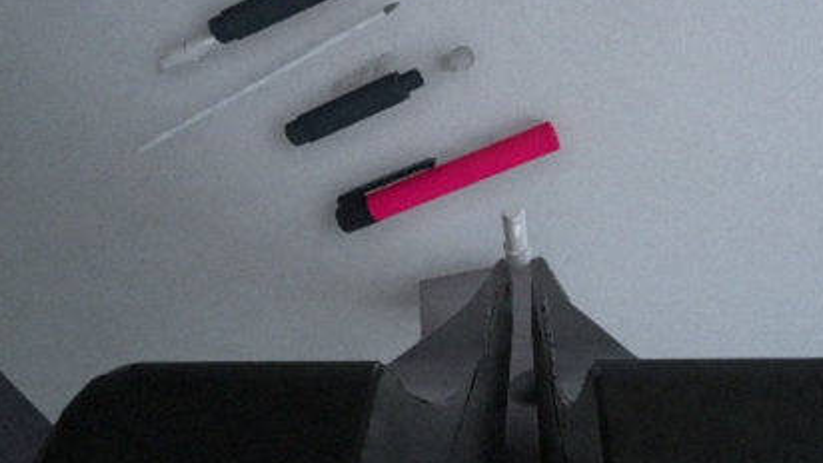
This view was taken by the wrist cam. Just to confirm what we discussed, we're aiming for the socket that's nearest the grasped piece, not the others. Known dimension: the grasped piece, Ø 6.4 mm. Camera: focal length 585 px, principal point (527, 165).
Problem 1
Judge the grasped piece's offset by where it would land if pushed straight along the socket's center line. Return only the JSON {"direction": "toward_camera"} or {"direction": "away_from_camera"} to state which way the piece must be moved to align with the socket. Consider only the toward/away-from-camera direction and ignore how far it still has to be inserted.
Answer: {"direction": "toward_camera"}
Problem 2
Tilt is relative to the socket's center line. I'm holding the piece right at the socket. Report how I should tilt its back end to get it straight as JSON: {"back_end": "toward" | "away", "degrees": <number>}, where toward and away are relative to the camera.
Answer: {"back_end": "away", "degrees": 26}
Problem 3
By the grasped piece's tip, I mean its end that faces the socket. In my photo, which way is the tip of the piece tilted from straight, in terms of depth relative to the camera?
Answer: Away from the camera
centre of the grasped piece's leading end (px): (519, 268)
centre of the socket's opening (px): (534, 386)
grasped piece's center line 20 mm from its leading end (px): (513, 217)
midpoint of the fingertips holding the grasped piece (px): (519, 252)
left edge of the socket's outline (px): (512, 390)
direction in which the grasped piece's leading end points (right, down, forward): [0.06, 0.70, 0.71]
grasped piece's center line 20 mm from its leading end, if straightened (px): (509, 194)
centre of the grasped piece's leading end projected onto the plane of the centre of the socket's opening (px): (532, 365)
